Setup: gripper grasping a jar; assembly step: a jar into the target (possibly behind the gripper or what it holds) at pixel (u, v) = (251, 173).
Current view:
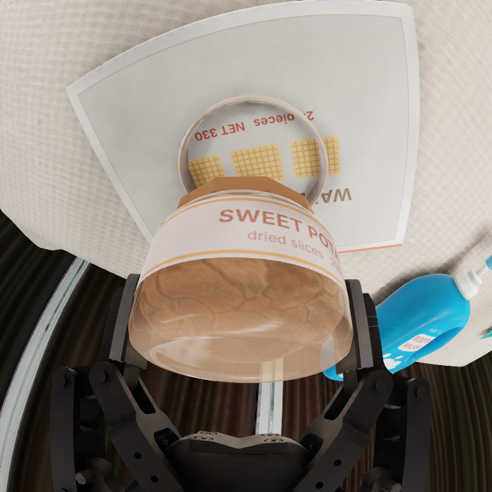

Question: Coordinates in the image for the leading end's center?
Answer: (244,239)
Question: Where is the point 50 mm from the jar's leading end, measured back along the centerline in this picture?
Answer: (240,334)
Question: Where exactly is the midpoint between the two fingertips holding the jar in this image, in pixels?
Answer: (243,277)
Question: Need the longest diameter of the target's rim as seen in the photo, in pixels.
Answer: 141 px
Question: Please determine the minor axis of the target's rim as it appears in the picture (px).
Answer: 125 px
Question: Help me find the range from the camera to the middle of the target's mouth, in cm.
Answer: 13.4 cm
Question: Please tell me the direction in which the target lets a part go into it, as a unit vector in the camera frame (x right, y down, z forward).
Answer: [0.09, -0.68, 0.73]
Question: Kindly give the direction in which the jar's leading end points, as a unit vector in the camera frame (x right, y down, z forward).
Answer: [0.03, -0.75, 0.66]
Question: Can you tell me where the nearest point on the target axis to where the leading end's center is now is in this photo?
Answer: (246,200)
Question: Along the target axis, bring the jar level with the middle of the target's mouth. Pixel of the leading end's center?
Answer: (249,207)
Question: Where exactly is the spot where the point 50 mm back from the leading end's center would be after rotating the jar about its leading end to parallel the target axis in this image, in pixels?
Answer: (231,328)
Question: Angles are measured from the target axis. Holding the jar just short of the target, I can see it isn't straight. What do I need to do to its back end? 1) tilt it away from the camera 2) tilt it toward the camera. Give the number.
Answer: 2
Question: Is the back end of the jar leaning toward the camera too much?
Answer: No
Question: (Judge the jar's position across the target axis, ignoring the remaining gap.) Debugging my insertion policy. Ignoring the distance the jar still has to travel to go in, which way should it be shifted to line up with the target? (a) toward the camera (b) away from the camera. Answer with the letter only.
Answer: a
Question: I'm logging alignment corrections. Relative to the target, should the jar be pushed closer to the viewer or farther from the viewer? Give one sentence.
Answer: It should be pushed closer to the viewer.
